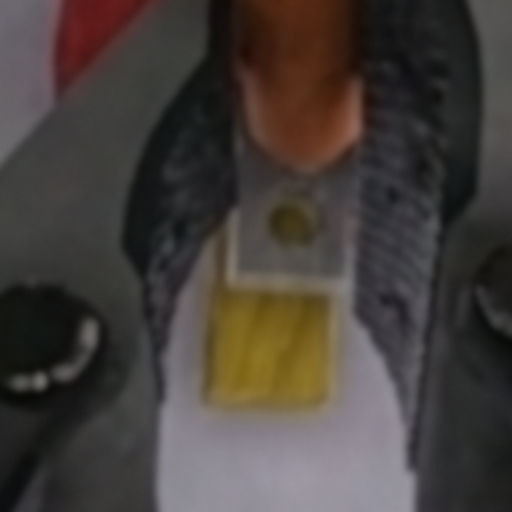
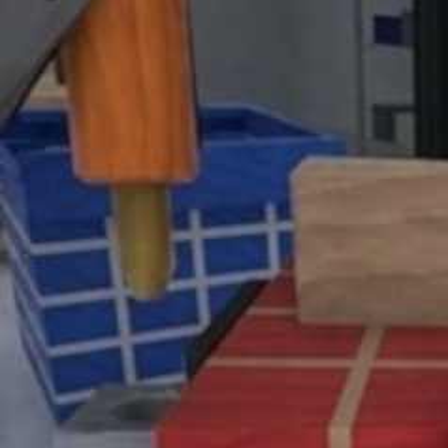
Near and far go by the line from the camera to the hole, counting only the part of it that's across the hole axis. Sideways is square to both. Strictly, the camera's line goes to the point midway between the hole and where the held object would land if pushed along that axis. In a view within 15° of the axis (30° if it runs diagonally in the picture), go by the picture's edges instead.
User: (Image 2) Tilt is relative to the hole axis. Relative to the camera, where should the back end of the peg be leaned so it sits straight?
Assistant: Toward the camera

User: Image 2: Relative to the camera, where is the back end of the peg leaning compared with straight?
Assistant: Away from the camera

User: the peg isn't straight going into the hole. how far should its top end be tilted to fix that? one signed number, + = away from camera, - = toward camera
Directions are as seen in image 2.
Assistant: -9°

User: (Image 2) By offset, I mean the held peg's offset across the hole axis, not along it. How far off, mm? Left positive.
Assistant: -2 mm

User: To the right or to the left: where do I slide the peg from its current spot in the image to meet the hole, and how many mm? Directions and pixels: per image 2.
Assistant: To the left, 2 mm
